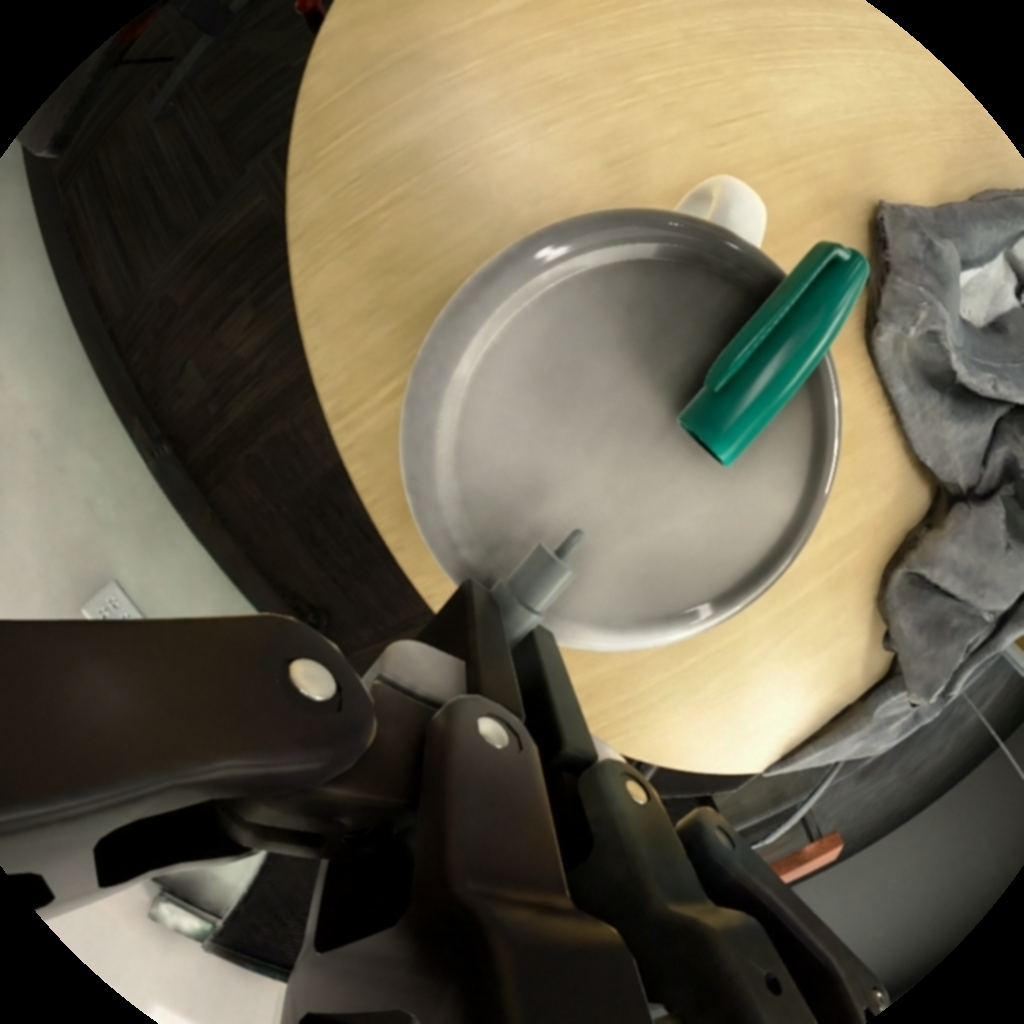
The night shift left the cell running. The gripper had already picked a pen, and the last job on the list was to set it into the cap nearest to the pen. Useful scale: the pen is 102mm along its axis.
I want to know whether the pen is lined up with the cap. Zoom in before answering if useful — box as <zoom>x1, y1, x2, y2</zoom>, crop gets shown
<zoom>420, 260, 790, 630</zoom>
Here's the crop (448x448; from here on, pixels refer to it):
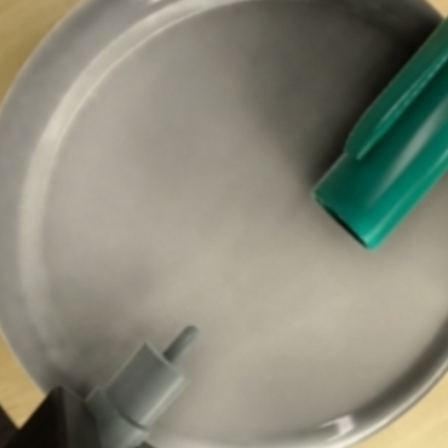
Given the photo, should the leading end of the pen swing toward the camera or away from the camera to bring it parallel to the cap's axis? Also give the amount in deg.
toward, 10°
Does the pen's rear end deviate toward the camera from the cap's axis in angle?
yes
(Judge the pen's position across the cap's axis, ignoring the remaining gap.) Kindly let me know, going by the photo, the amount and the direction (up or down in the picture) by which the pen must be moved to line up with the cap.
Down, 4.8 mm
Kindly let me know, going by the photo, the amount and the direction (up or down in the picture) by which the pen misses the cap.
Up, 4.8 mm
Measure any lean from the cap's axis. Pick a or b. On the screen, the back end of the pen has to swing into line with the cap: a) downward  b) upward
b
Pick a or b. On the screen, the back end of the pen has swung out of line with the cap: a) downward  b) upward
a
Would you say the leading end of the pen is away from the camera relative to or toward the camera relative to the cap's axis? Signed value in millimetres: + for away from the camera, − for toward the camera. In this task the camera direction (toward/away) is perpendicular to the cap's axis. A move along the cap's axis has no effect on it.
-0.3
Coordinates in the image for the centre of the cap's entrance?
[341, 222]
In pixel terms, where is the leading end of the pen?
[196, 327]
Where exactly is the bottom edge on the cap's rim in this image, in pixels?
[367, 248]
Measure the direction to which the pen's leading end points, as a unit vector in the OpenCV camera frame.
[0.63, -0.76, -0.15]
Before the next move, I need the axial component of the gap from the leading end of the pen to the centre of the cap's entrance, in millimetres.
26.4 mm
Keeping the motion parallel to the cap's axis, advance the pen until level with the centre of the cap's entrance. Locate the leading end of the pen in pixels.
[317, 199]
